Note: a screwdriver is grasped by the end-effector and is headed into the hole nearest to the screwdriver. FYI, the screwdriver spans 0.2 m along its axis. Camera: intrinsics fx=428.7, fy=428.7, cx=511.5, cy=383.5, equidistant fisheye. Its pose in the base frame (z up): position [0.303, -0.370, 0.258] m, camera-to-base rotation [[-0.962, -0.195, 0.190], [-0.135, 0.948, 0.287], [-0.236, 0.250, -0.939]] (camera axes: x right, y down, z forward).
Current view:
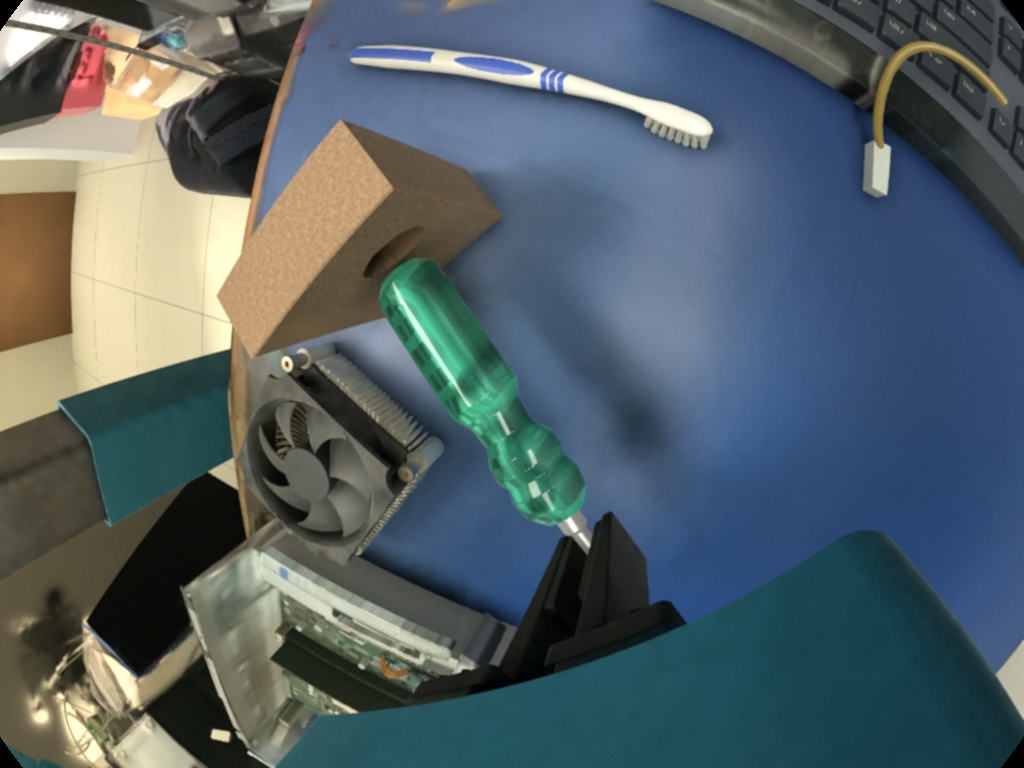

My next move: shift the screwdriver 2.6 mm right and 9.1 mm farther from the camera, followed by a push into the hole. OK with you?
No. That move goes the wrong way. Swing the screwdriver's rear end 4.4° farther from the camera, pivoting on its leading end. Move the screwdriver 2.6 mm right and 9.1 mm closer to the camera. Then guide it straight in.
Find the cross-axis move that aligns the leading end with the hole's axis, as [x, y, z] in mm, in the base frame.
[-4.2, -4.2, 7.4]
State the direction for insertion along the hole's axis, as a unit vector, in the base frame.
[0.71, -0.70, 0.00]
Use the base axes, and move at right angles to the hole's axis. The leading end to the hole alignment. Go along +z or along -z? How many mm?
+z, 7.4 mm
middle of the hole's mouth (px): [393, 252]
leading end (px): [400, 274]
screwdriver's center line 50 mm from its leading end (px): [485, 395]
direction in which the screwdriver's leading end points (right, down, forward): [-0.58, -0.81, 0.01]
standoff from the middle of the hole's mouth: 4.7 mm
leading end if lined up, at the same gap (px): [401, 263]
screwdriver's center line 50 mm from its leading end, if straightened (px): [487, 393]
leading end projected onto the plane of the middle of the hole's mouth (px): [392, 264]
